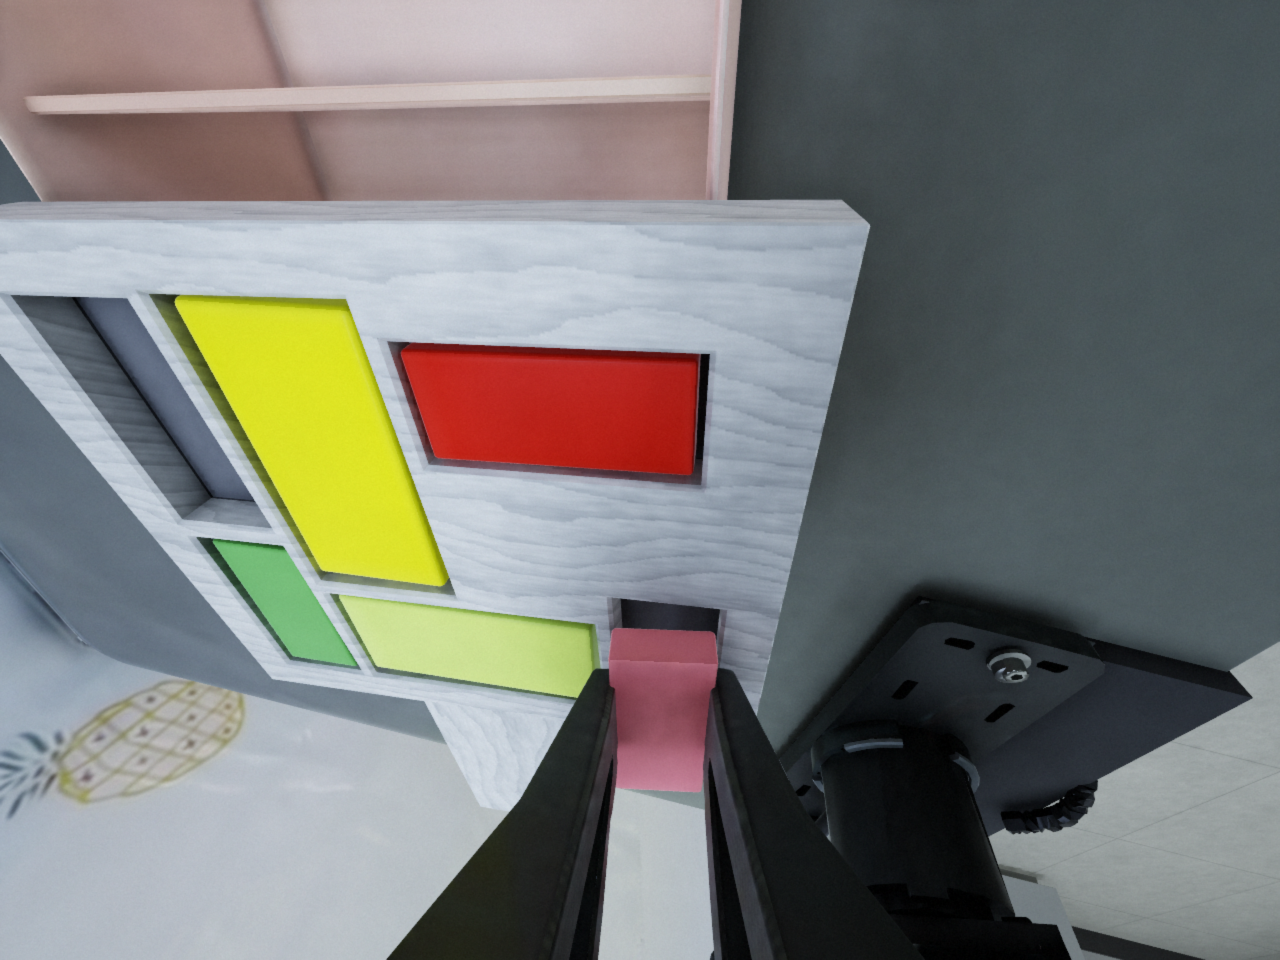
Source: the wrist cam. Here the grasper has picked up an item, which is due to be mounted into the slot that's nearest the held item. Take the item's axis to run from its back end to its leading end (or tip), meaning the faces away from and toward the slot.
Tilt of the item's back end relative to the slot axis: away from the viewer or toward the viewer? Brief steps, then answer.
If it were straight, the item would be seen about 61° from end-on
It's seen about 56° from end-on
Its back end leans 61 - 56 = 5° toward the viewer, so its leading end points away from the viewer
Answer: Toward

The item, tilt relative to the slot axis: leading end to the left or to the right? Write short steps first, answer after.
Leading end at [660, 699]
10 mm back along its center line: [660, 747]
If it were straight, that would be at [654, 748]
The difference has a component of 5.4 px to the right
At about 5.28 px/mm, that's 5.4 / 5.28 = 1.0 mm
Its back end leans asin(1.0 / 10) = 6° that way, so its leading end points to the left
Answer: Left

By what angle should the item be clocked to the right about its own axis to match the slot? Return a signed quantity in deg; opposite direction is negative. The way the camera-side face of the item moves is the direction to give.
-1

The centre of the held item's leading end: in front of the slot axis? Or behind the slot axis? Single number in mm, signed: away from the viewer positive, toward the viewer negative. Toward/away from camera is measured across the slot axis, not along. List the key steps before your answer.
Leading end at [660, 699], slot at [664, 673]
Gap along the axis ≈ 6.0 mm
Pushed straight in, it lands at [664, 673]
Its miss has a component of 0.2 px toward the viewer
Scale that way ≈ 2.59 px/mm
Offset = 0.2 / 2.59 = 0.1 mm
Answer: -0.1

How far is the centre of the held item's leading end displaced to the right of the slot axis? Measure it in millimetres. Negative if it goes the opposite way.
-0.2
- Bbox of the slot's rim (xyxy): [608, 598, 724, 733]
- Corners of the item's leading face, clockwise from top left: [611, 625], [715, 629], [700, 759], [617, 755]
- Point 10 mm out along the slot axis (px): [659, 718]
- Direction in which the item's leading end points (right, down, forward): [0.05, -0.53, 0.85]
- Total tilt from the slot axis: 8°
